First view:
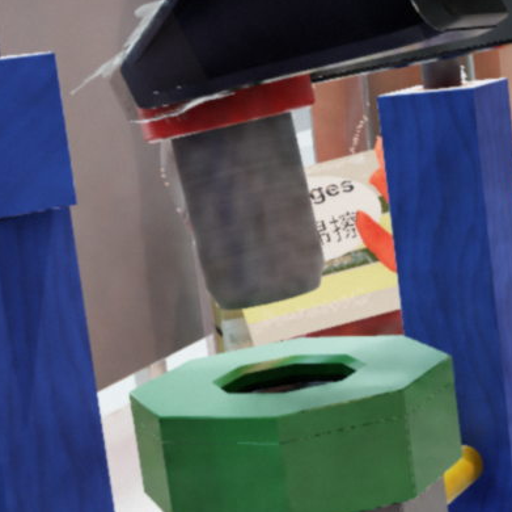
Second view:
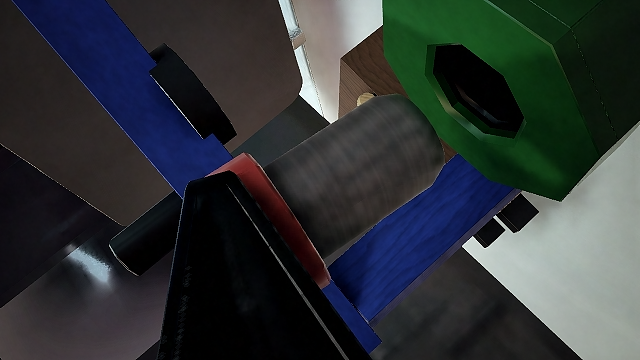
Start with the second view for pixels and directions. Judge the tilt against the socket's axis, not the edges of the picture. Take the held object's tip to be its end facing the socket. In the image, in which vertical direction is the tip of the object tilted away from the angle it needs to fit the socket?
Down

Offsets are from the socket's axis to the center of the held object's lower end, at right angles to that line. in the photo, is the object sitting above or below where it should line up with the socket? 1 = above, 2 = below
1

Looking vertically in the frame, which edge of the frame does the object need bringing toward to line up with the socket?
The bottom edge

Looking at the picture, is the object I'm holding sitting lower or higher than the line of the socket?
higher

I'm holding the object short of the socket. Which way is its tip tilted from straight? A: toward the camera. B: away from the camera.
A

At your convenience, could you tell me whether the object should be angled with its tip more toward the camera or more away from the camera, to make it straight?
Away
